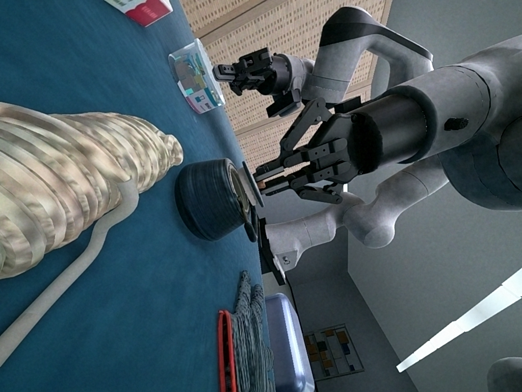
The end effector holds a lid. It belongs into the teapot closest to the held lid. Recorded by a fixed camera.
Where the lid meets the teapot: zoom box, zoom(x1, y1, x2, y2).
zoom(180, 140, 280, 240)
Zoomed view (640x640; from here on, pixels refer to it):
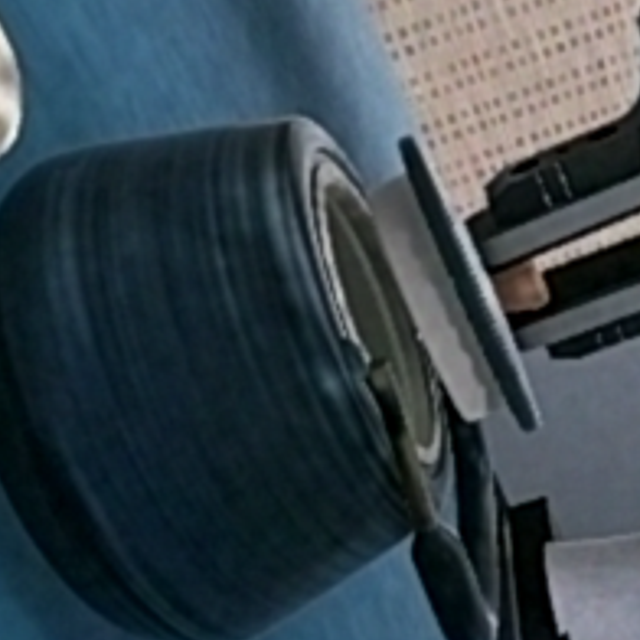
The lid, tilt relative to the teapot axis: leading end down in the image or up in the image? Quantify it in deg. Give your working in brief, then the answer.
Leading end at x=418, y=307
10 mm back along its center line: x=465, y=287
If it were straight, that would be at x=466, y=290
The difference has a component of 3.9 px up in the image
At about 5.2 px/mm, that's 3.9 / 5.2 = 0.8 mm
Its back end leans asin(0.8 / 10) = 5° that way, so its leading end points down in the image
Answer: 5° down
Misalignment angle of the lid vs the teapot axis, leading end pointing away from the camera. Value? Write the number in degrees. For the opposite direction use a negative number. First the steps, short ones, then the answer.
If it were straight, the lid would be seen about 80° from end-on
It's seen about 86° from end-on
Its back end leans 86 - 80 = 6° farther from the camera, so its leading end points closer to the camera
Answer: -6
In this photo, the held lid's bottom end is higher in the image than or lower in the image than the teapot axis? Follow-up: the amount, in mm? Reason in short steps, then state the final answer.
Leading end at x=418, y=307, teapot at x=384, y=313
Gap along the axis ≈ 5.7 mm
Pushed straight in, it lands at x=390, y=317
Its miss has a component of 5.7 px down in the image
Scale that way ≈ 5.24 px/mm
Offset = 5.7 / 5.24 = 1.1 mm
Answer: 1.1 mm lower
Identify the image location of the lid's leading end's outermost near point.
x=408, y=310
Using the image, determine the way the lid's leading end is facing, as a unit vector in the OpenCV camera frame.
[-0.92, 0.40, 0.00]
